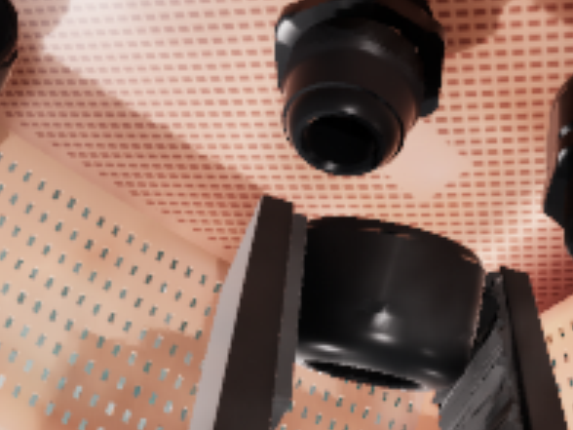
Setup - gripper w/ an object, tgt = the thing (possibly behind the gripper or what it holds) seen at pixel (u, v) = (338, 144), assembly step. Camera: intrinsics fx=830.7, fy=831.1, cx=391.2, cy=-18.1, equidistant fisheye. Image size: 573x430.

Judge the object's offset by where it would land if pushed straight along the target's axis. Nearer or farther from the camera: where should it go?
nearer

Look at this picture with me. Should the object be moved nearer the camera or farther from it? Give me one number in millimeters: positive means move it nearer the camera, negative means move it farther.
+6.2 mm

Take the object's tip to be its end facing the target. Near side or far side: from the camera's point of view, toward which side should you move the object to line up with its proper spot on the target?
Near side

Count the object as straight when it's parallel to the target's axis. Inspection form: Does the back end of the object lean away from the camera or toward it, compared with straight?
The back end leans 22° away from the camera.

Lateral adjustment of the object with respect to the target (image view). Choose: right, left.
Left

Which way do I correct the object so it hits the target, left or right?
left
